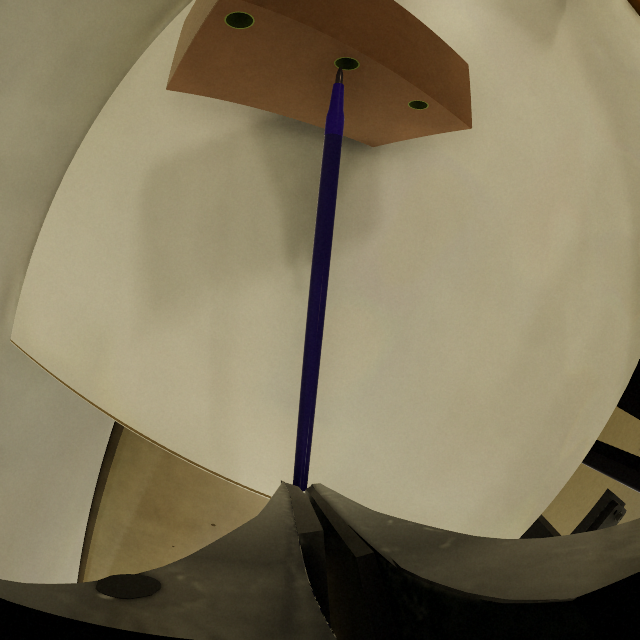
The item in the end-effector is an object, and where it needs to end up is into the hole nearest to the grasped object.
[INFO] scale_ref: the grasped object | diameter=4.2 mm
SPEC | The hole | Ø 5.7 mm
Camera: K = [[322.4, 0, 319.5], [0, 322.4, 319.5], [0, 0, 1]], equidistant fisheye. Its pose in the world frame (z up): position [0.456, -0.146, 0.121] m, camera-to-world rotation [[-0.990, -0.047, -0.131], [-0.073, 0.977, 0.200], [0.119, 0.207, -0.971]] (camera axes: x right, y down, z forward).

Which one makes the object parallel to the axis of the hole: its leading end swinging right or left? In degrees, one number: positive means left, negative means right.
1.3
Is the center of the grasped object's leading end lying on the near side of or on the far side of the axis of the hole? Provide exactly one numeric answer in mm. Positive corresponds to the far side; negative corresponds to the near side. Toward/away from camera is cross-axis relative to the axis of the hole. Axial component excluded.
-2.0
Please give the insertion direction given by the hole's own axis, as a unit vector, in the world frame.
[0.00, -1.00, 0.00]
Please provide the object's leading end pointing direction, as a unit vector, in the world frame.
[-0.02, -1.00, 0.00]
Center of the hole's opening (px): x=346, y=63
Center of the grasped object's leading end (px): x=340, y=67
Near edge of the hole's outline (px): x=347, y=57
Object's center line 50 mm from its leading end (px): x=320, y=269
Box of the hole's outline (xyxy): [335, 57, 358, 69]
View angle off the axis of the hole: 55.8 deg
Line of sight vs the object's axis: 56.6 deg
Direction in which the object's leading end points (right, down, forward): [0.10, -0.97, -0.20]
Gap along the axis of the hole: 2.7 mm
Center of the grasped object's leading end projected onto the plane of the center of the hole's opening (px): x=341, y=59
